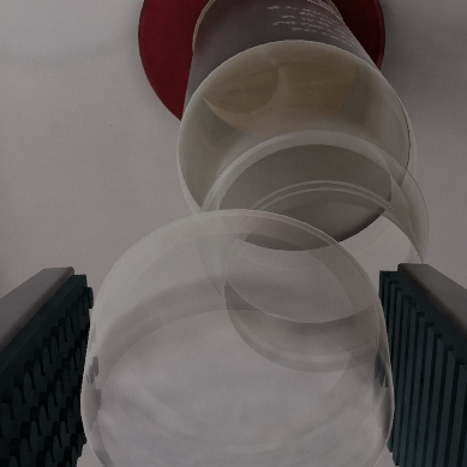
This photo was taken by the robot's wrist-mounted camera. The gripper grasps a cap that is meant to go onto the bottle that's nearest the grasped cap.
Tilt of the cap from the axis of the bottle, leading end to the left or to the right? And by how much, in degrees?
0.8° right
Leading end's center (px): (238, 337)
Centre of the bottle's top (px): (323, 283)
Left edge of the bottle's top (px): (220, 294)
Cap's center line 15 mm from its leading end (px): (237, 402)
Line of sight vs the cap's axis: 34.0°
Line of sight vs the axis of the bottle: 30.7°
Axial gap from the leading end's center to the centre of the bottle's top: 16.2 mm
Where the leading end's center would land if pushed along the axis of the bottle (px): (237, 282)
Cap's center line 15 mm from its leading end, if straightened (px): (239, 402)
